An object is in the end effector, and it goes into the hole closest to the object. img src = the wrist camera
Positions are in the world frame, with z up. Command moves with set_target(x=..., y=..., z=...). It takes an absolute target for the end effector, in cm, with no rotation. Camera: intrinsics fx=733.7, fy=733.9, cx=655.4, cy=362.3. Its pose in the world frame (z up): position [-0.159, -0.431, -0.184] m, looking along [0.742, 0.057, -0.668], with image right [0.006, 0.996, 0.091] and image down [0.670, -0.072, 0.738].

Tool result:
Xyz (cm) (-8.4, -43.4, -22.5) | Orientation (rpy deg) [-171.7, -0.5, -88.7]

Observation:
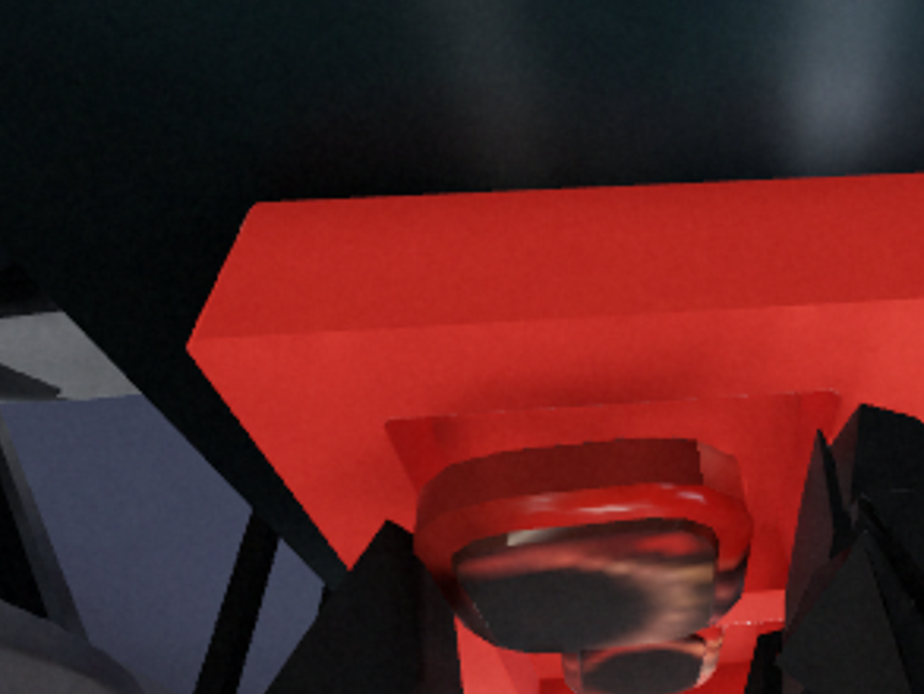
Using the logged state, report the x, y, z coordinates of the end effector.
(-8.4, -43.4, -22.5)

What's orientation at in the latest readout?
[-171.7, -0.5, -88.7]

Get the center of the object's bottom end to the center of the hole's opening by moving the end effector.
set_target(x=-6.7, y=-43.0, z=-23.4)
